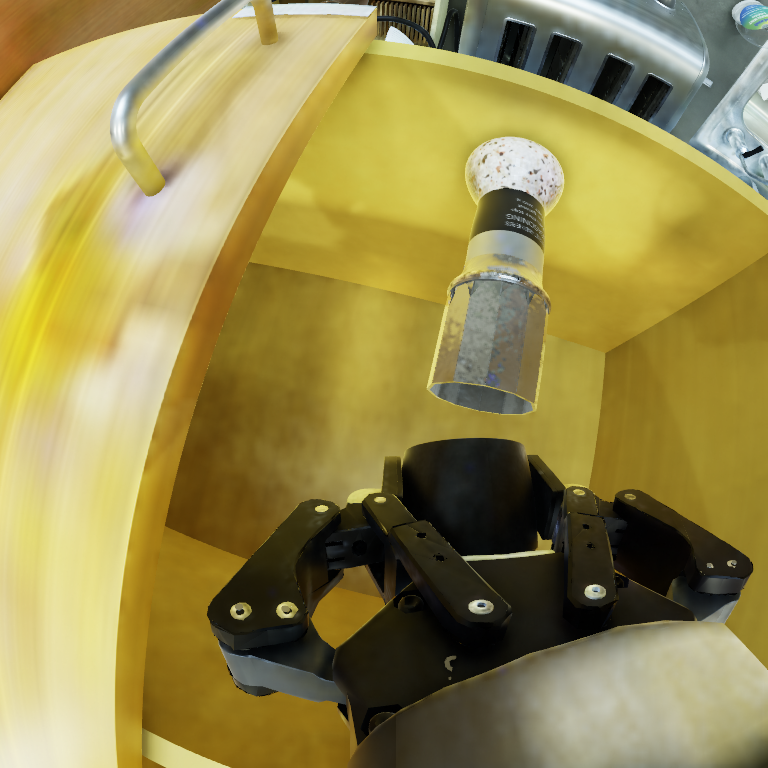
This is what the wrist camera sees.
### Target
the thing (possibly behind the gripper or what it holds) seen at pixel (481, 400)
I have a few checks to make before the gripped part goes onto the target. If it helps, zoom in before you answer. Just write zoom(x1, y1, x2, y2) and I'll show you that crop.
zoom(310, 310, 630, 630)
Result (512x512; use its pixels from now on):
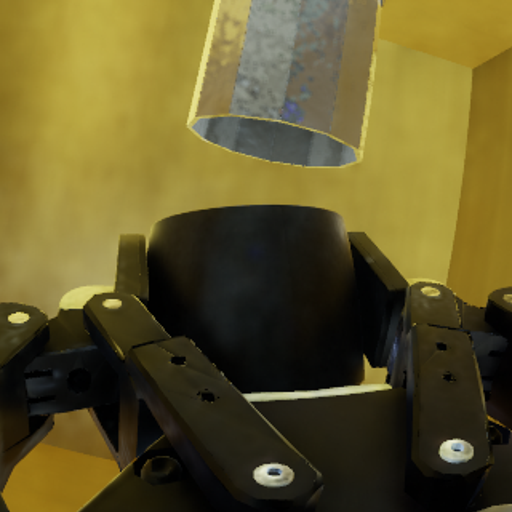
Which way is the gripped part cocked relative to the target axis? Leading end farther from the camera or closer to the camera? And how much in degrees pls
4.9 degrees farther
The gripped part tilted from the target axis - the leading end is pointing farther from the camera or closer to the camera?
farther
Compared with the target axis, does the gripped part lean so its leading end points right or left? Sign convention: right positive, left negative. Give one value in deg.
-14.6
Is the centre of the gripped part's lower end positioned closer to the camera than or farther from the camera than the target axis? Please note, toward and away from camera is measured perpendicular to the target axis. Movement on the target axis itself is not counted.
closer
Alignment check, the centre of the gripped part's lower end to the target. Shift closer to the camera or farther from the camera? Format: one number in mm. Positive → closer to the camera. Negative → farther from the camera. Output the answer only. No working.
-5.2
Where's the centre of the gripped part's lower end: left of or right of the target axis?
left
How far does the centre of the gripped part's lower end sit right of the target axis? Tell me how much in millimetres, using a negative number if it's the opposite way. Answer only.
-2.5
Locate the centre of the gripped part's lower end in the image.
(247, 224)
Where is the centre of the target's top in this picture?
(273, 144)
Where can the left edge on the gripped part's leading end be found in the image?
(151, 227)
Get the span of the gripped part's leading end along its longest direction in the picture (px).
194
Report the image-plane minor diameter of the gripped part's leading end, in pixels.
36
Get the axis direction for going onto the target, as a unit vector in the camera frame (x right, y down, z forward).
[0.25, -0.94, 0.22]
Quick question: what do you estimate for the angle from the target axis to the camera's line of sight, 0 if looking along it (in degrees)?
76.5
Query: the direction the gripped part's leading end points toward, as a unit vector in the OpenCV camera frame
[0.01, -0.94, 0.35]
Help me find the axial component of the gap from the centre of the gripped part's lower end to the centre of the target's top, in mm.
23.9
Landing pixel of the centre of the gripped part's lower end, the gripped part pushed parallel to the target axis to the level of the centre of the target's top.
(265, 138)
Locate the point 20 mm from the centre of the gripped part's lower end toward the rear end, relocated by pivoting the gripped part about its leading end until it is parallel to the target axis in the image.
(230, 298)
